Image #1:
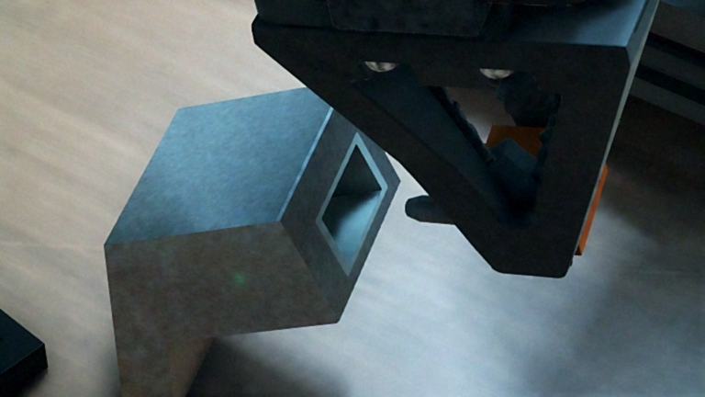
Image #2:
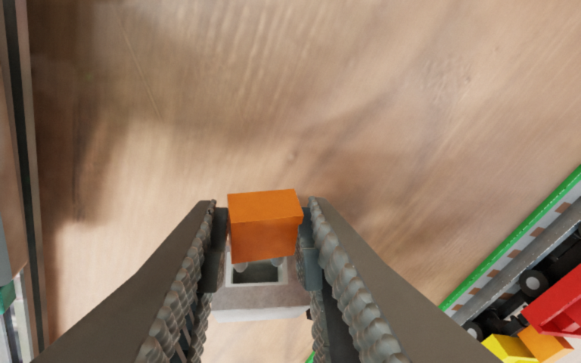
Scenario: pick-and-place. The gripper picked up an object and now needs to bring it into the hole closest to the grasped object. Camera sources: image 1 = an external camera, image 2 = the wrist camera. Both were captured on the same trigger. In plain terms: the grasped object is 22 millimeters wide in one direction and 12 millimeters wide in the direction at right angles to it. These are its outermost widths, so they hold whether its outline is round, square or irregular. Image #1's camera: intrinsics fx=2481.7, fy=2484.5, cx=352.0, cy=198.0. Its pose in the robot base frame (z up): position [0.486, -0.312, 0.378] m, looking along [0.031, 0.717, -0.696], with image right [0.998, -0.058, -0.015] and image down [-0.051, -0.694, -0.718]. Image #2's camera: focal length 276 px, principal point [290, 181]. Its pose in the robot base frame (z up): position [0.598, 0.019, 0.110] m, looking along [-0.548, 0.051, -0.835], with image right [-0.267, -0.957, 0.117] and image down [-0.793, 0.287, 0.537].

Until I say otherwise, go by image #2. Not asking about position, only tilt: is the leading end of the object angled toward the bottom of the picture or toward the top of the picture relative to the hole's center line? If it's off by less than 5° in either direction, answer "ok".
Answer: down

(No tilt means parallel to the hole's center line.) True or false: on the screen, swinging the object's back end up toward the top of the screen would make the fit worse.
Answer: True

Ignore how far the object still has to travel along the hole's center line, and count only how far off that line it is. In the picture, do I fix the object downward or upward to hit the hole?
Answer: Fix it upward in the picture.

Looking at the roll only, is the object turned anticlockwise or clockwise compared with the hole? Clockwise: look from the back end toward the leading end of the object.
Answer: anticlockwise

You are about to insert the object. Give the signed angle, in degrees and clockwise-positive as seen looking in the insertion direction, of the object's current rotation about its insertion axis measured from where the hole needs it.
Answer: -8°
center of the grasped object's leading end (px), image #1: [417, 179]
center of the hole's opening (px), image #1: [352, 203]
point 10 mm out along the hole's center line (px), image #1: [394, 197]
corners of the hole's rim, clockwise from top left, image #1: [356, 143], [382, 189], [348, 264], [321, 218]
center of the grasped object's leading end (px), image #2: [258, 265]
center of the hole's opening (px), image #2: [257, 267]
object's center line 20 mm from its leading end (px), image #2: [261, 235]
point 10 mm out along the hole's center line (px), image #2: [258, 261]
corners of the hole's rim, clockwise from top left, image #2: [232, 254], [281, 253], [283, 281], [230, 283]
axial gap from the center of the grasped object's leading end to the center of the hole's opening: 17 mm
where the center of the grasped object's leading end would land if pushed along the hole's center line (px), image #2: [257, 276]
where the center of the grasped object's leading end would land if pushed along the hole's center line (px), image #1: [344, 189]

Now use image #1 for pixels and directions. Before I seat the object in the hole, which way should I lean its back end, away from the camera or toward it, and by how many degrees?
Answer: Toward the camera, by 8 degrees.

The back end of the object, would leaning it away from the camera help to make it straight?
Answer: No
